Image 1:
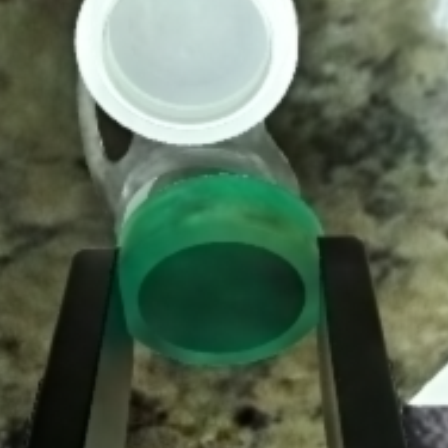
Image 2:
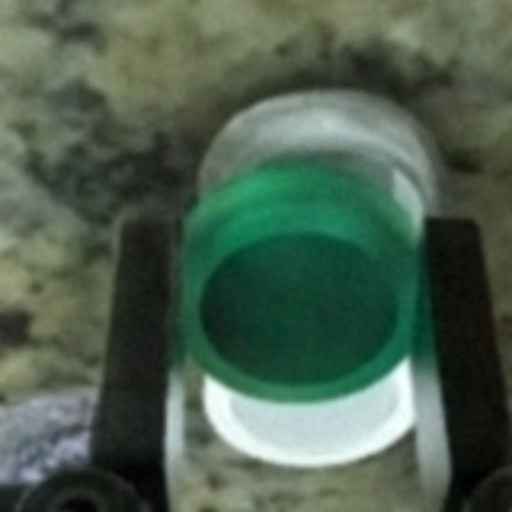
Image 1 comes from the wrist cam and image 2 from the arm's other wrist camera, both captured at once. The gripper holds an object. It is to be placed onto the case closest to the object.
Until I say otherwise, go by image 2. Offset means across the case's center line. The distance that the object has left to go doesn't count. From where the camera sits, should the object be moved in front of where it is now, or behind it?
in front
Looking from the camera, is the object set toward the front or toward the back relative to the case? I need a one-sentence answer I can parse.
It is set toward the back.
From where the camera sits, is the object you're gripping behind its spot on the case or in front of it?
Behind
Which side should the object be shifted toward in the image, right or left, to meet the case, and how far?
Right, 3.7 mm
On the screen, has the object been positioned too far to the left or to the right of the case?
It has been positioned too far to the left.
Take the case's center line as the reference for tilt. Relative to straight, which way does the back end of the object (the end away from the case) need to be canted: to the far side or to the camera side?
Far side
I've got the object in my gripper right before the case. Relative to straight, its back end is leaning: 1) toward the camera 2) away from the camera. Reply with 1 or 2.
1
